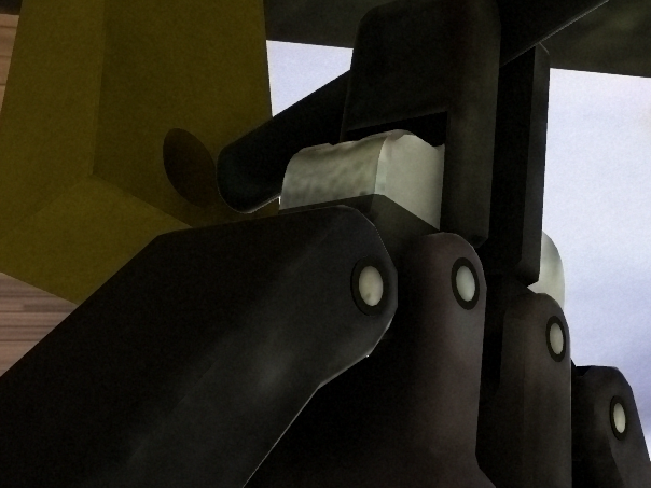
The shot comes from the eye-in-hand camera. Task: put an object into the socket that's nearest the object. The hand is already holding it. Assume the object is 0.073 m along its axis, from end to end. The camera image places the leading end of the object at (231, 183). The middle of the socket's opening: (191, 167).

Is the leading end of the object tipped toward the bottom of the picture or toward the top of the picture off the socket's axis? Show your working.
Leading end at (231, 183)
50 mm back along its center line: (473, 36)
If it were straight, that would be at (470, 25)
The difference has a component of 10.6 px toward the bottom of the picture
At about 6.76 px/mm, that's 10.6 / 6.76 = 1.6 mm
Its tail end leans asin(1.6 / 50) = 2° that way, so its leading end points toward the top of the picture
Answer: Up
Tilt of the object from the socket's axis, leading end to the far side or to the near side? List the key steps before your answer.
Leading end at (231, 183)
50 mm back along its center line: (473, 36)
If it were straight, that would be at (470, 25)
The difference has a component of 3.2 px to the near side
At about 1.78 px/mm, that's 3.2 / 1.78 = 1.8 mm
Its tail end leans asin(1.8 / 50) = 2° that way, so its leading end points to the far side
Answer: Far side
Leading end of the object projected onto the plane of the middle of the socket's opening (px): (211, 196)
